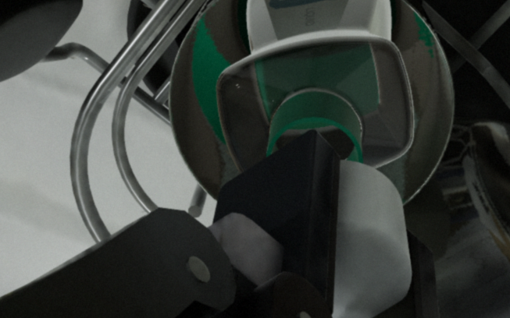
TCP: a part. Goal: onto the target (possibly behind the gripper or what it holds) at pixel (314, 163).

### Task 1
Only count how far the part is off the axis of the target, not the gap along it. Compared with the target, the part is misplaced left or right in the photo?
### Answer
Right
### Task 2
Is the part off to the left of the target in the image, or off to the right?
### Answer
It's off to the right.
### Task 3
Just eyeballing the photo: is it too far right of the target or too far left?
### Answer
It's too far right.
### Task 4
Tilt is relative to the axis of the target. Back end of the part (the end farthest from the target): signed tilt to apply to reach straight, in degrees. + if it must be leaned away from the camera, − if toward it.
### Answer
-8°
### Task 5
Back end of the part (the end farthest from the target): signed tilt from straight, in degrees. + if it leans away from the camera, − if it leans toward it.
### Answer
8°
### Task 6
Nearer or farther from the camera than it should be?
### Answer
nearer
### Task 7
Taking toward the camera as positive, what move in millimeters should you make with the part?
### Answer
-2.3 mm
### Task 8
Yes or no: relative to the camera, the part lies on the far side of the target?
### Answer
No
